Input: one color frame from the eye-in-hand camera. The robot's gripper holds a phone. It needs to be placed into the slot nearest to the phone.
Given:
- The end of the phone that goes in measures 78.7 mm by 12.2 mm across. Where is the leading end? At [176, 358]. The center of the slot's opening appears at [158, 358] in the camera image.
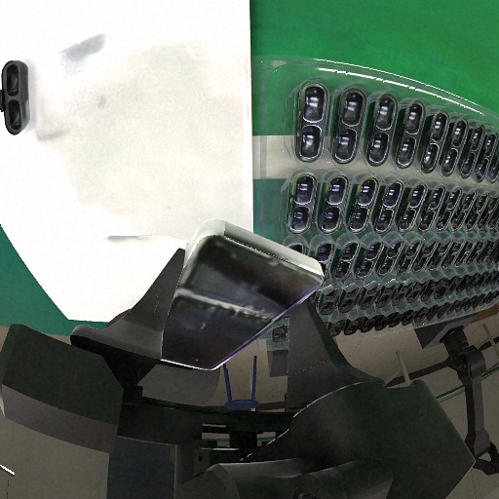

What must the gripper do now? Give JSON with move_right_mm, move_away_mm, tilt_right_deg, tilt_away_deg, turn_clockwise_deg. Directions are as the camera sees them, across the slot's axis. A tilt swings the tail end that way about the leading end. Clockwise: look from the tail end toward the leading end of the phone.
{"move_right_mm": -17.6, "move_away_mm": 7.1, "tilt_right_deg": -7, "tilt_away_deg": -1, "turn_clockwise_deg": 0}
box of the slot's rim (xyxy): [122, 345, 193, 370]
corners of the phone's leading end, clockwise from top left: [144, 345], [208, 360], [208, 370], [142, 355]
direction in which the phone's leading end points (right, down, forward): [-0.50, 0.64, 0.58]
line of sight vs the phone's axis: 25°
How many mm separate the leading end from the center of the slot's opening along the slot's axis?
Can't tell exactly from this far: roughly 31 to 62 mm. A closer look would settle it.
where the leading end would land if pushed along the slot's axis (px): [171, 370]
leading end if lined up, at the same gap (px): [162, 346]
